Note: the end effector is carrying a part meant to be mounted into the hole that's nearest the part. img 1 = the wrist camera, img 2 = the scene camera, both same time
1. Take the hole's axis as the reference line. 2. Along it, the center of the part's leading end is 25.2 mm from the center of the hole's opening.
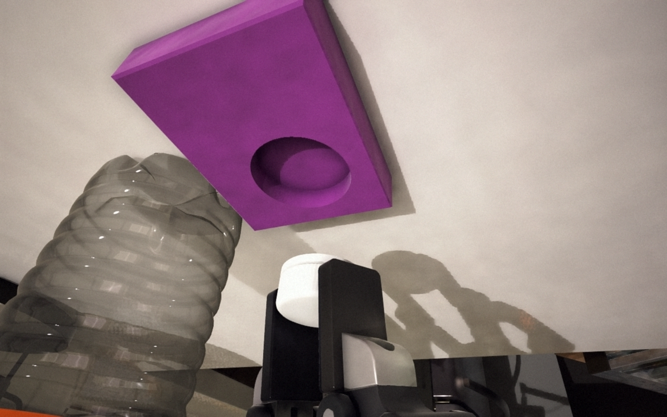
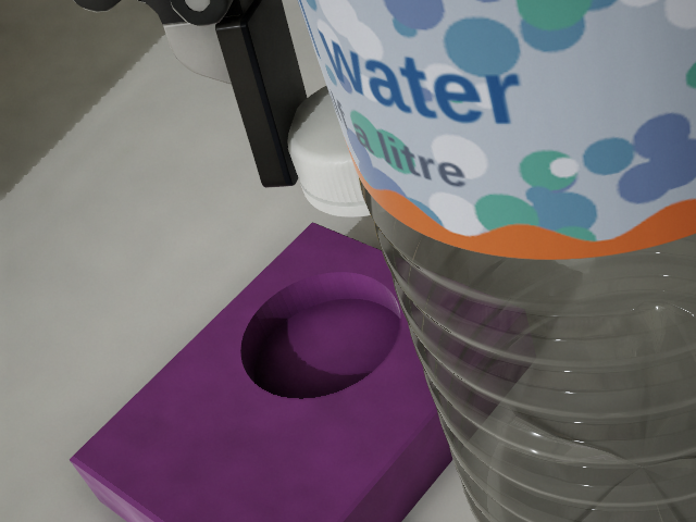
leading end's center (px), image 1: (322, 274)
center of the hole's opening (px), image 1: (300, 175)
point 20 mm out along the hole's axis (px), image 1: (291, 220)
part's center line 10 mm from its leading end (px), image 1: (319, 300)
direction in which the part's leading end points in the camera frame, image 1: [0.08, -0.78, 0.62]
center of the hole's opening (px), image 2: (319, 332)
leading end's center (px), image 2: (370, 168)
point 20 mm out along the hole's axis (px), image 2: (292, 268)
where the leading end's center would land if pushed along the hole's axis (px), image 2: (398, 251)
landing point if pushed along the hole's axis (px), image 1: (328, 220)
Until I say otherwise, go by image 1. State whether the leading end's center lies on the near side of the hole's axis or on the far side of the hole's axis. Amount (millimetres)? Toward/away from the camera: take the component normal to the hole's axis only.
24.1 mm to the far side
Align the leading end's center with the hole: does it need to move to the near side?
yes
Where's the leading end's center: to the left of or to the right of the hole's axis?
right
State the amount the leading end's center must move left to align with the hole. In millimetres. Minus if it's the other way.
13.3
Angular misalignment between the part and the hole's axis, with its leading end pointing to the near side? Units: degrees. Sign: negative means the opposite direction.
0
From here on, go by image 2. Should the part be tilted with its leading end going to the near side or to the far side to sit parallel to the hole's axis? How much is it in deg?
0 degrees
